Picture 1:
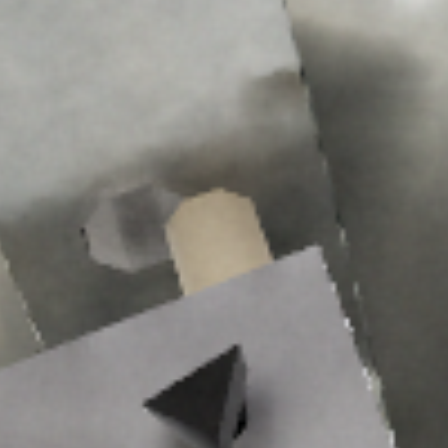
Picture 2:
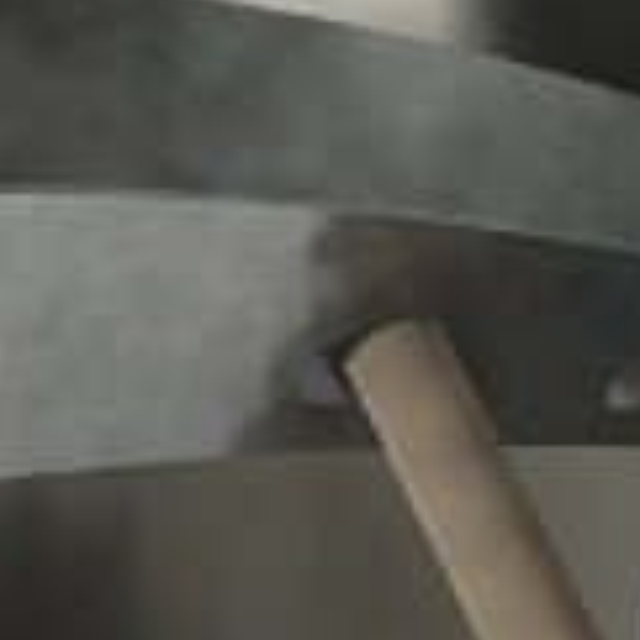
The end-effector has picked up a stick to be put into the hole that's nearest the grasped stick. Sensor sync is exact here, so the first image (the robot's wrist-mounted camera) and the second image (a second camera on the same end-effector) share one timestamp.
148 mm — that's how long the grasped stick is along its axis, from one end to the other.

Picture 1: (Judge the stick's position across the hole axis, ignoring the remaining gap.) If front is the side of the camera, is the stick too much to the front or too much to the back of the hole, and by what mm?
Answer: Too much to the front, 2 mm.

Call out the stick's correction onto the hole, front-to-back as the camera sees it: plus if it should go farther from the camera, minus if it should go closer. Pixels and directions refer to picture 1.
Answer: +2 mm

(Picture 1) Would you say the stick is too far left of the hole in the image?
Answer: No

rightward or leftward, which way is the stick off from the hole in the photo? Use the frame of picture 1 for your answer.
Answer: rightward

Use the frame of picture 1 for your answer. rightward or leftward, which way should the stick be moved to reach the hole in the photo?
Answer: leftward
